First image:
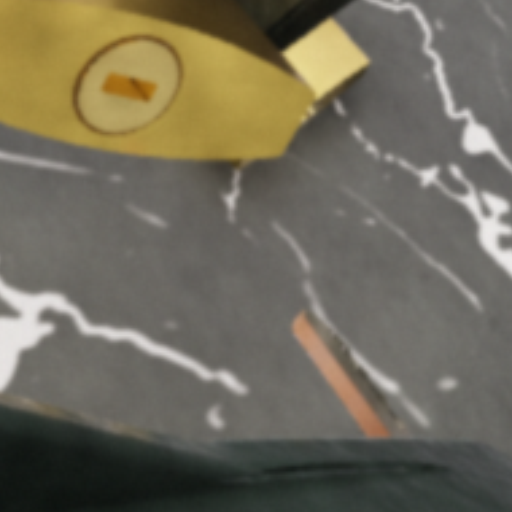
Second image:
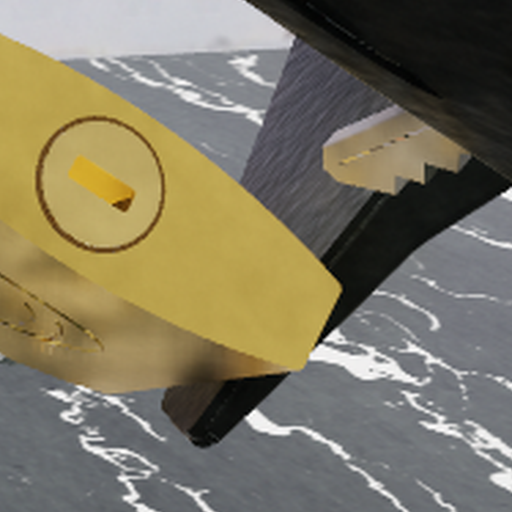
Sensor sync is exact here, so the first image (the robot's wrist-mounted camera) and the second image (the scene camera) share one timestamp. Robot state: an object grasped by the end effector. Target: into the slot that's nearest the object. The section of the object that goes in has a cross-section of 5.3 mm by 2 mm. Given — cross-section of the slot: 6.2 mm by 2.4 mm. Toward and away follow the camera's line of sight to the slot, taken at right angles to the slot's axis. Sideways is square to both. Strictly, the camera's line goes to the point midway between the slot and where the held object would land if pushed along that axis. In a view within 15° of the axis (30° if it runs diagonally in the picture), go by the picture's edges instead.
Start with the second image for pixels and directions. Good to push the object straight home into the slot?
Not yet. Swing the object's rear end 2° down in the image, pivoting on its leading end. Turn it 11° counterclockwise, as seen from its rear end. Shift the object 0.44 cm up in the image and 0.05 cm closer to the camera. Then slide it straight in.
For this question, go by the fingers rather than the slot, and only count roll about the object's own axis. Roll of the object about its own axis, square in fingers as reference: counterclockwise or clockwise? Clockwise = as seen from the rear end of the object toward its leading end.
clockwise
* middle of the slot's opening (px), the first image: (129,87)
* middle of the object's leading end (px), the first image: (302,317)
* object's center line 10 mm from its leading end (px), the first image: (355,389)
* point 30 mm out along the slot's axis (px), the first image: (271,274)
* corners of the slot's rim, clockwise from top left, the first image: (108,72), (159,83), (149,102), (98,91)
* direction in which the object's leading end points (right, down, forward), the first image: [-0.49, -0.62, 0.61]
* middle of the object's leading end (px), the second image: (335,165)
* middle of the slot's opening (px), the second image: (102,183)
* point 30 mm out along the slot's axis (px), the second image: (286,113)
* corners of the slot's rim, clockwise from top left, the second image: (78,153), (137,191), (126,214), (65,176)
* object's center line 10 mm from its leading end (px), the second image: (419,132)
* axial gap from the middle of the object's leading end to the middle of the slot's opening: 3.26 cm
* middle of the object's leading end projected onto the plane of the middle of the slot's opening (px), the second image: (124,231)
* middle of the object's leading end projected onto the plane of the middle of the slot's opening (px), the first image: (148,113)
